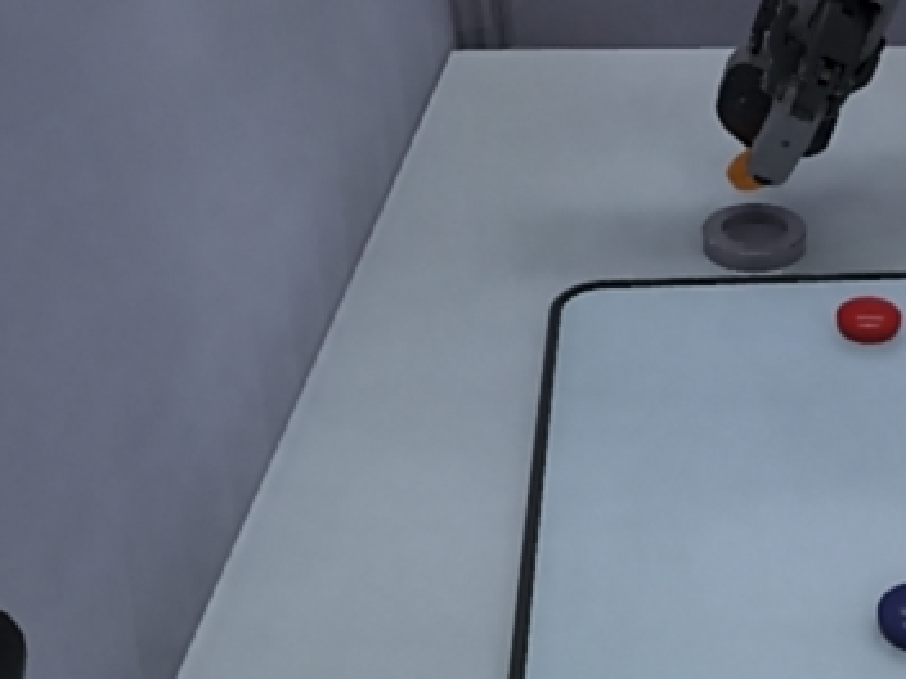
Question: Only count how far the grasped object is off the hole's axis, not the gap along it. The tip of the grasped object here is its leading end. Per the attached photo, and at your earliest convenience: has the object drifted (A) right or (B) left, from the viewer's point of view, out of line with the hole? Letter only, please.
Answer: A
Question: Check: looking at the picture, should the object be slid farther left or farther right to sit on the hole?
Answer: Farther left
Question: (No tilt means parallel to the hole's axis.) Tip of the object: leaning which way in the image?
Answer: Right
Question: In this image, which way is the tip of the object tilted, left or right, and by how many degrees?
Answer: Right, 21 degrees
